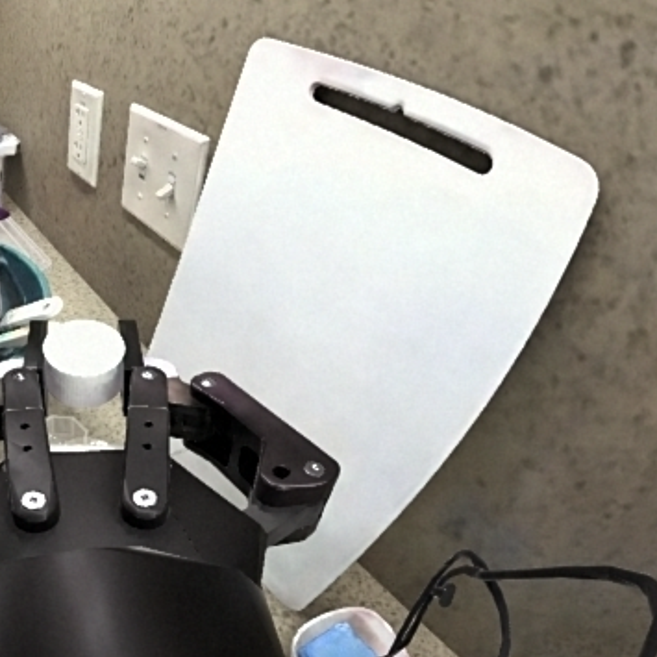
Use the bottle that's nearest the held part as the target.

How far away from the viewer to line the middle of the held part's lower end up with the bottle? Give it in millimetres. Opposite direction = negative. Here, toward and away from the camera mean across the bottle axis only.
-2.3
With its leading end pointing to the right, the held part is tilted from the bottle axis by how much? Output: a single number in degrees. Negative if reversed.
2
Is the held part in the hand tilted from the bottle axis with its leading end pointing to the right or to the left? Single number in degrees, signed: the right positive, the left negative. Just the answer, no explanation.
2
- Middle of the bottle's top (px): (60, 436)
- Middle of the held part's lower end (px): (83, 377)
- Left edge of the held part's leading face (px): (44, 377)
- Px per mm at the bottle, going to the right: 2.3
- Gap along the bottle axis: 34.6 mm
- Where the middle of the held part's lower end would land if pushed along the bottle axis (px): (81, 432)
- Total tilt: 2°
